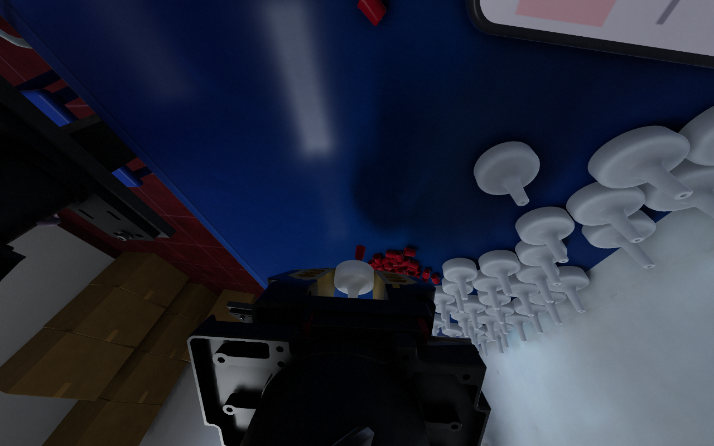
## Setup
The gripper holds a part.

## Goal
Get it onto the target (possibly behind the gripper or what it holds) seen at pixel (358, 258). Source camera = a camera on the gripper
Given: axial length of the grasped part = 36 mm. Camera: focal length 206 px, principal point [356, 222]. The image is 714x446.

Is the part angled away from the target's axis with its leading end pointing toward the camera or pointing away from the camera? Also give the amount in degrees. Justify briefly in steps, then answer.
Leading end at [354, 272]
20 mm back along its center line: [353, 295]
If it were straight, that would be at [350, 296]
The difference has a component of 1.5 px toward the camera
At about 0.54 px/mm, that's 1.5 / 0.54 = 2.8 mm
Its back end leans asin(2.8 / 20) = 8° that way, so its leading end points away from the camera
Answer: 8° away

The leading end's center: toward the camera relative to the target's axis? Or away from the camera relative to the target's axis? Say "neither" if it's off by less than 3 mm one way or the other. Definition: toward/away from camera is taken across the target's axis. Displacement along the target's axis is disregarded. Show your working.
Leading end at [354, 272], target at [358, 258]
Gap along the axis ≈ 7.7 mm
Pushed straight on, it lands at [356, 264]
Its miss has a component of 6.1 px away from the camera
Scale that way ≈ 0.64 px/mm
Offset = 6.1 / 0.64 = 9.5 mm
Answer: away

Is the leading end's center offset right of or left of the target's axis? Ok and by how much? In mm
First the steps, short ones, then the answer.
Leading end at [354, 272], target at [358, 258]
Gap along the axis ≈ 7.7 mm
Pushed straight on, it lands at [356, 264]
Its miss has a component of 1.6 px left
Scale that way ≈ 1.22 px/mm
Offset = 1.6 / 1.22 = 1.3 mm
Answer: 1.3 mm left

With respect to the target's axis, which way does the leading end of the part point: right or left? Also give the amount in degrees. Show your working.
Leading end at [354, 272]
20 mm back along its center line: [353, 295]
If it were straight, that would be at [350, 296]
The difference has a component of 2.2 px right
At about 1.34 px/mm, that's 2.2 / 1.34 = 1.6 mm
Its back end leans asin(1.6 / 20) = 5° that way, so its leading end points left
Answer: 5° left
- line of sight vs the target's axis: 58°
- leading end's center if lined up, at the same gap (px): [357, 267]
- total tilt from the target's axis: 9°
